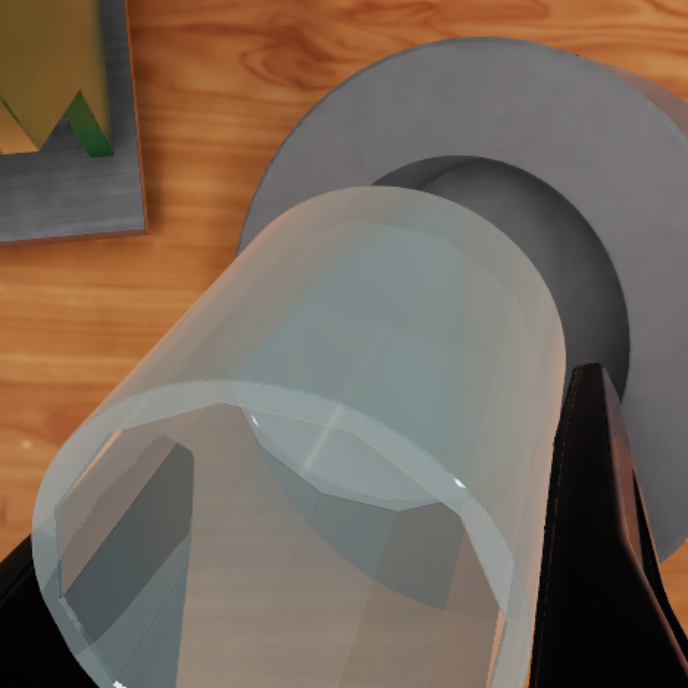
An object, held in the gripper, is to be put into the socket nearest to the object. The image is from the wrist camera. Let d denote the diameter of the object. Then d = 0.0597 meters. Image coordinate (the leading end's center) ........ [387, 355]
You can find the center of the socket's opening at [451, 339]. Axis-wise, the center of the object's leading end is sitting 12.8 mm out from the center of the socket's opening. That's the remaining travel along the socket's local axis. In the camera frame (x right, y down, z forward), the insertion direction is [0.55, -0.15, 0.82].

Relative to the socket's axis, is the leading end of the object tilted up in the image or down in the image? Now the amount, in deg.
Up, 22 deg

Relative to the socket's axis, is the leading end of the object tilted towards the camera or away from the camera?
Away

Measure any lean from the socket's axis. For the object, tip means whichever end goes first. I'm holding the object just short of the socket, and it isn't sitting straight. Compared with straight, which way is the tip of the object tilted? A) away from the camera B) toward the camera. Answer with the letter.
A

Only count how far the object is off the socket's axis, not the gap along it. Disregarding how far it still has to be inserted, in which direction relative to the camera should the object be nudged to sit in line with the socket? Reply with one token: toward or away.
toward

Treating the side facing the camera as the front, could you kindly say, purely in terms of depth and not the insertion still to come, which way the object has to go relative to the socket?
Toward the front

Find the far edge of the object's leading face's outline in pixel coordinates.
[244, 405]

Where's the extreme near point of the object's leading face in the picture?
[552, 297]

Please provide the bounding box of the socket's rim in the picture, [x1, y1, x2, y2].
[304, 155, 630, 514]

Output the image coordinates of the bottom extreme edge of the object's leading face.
[445, 497]

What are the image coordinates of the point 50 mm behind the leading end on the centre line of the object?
[306, 528]

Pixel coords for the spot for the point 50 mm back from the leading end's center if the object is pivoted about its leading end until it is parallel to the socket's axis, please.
[188, 406]

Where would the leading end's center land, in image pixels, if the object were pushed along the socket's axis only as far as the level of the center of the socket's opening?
[423, 345]

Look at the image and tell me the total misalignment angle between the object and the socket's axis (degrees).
25 deg
